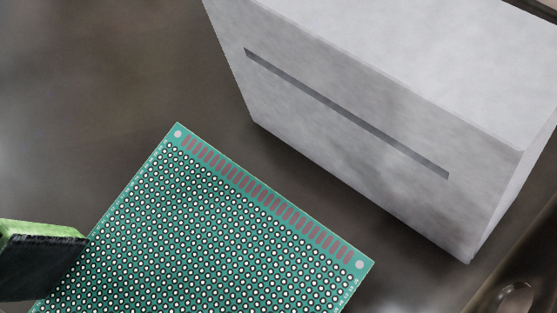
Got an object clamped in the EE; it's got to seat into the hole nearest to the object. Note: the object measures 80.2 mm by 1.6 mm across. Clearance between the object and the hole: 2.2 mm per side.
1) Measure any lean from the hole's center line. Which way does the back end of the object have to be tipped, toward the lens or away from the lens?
Toward the lens
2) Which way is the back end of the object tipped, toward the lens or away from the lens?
Away from the lens
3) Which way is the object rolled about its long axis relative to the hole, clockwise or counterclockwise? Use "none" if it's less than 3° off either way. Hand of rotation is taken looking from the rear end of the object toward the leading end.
clockwise
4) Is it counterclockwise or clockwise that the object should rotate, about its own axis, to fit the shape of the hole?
counterclockwise
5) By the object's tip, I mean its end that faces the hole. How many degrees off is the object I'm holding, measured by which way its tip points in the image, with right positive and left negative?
-3.9°
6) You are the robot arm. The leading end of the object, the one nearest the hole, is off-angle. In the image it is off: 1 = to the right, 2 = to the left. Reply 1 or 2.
2
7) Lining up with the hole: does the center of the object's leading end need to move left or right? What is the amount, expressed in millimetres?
0.3 mm right
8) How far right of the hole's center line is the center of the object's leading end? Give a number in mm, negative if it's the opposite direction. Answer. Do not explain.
-0.3
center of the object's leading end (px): [269, 187]
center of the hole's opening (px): [337, 108]
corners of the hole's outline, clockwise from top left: [243, 46], [449, 172], [447, 180], [246, 56]
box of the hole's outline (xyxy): [243, 46, 449, 180]
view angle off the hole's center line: 68.7°
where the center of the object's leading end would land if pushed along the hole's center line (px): [337, 107]
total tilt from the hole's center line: 7.9°
